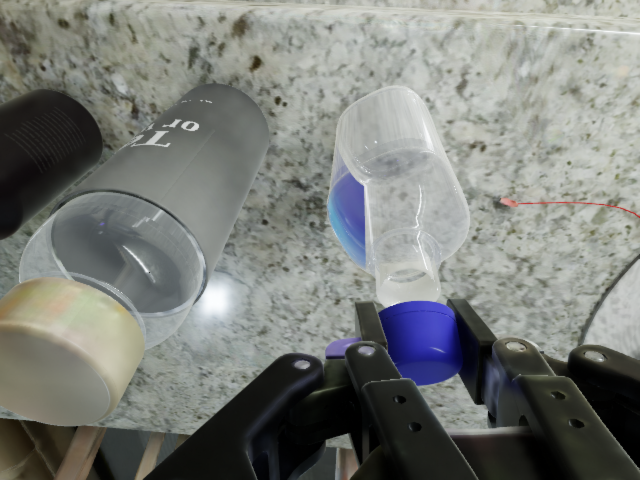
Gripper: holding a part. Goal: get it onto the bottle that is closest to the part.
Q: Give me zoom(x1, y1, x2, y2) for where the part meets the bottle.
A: zoom(320, 200, 520, 400)
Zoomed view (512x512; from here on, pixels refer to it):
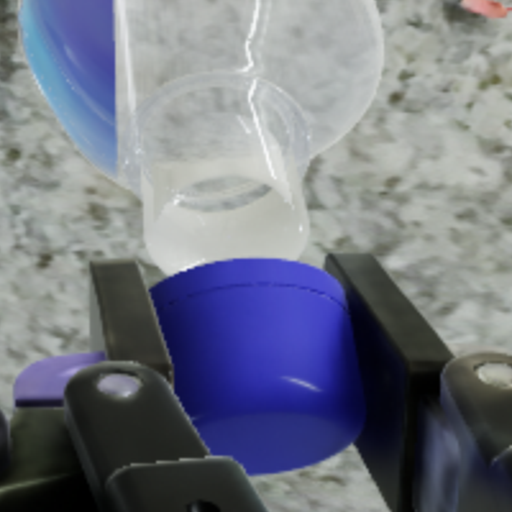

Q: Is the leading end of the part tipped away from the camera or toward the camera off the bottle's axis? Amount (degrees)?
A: 18.4 degrees toward

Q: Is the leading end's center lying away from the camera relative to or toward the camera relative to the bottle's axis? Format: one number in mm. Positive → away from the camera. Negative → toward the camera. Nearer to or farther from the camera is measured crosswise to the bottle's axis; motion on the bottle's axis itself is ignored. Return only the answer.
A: 0

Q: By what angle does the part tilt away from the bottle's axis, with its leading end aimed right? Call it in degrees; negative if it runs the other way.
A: -0.7

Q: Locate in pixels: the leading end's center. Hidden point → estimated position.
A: (237, 309)

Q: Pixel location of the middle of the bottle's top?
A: (225, 232)

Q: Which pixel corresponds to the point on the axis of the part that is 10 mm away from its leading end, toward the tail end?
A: (247, 374)

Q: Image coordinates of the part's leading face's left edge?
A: (133, 321)

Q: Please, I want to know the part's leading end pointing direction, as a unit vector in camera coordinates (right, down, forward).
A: [-0.01, -0.79, 0.62]

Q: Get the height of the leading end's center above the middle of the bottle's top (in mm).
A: 16

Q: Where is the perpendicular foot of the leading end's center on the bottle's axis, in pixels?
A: (236, 307)

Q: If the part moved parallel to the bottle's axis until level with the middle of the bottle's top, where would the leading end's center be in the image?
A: (226, 233)

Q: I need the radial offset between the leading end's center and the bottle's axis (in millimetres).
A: 0
